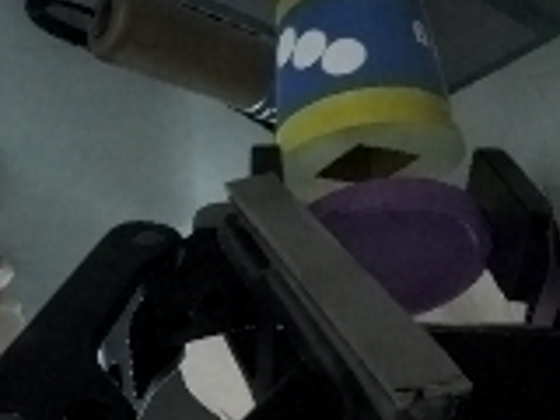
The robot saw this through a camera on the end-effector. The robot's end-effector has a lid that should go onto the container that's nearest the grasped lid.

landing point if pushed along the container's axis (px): [368, 165]
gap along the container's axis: 22.0 mm
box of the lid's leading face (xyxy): [270, 175, 489, 306]
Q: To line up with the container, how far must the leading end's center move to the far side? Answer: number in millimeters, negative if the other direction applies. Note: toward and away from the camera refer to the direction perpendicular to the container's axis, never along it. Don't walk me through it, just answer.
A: 1.5
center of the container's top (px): [366, 167]
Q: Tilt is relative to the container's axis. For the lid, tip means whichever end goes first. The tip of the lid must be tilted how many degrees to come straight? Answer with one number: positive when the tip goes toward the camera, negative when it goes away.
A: +19°
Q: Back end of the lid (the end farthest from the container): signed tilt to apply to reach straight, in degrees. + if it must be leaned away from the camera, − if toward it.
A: 19°
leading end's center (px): [378, 249]
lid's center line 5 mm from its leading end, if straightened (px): [380, 269]
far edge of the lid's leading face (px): [386, 305]
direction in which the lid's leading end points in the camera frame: [-0.05, -0.81, 0.58]
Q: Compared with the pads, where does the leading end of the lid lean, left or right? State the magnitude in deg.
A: Hard to tell from this view: somewhere between 8° left and 25° right. A closer look or another angle would help.
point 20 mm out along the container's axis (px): [376, 243]
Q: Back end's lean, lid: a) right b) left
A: a
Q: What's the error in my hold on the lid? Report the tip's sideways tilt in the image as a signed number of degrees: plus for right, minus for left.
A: -3°
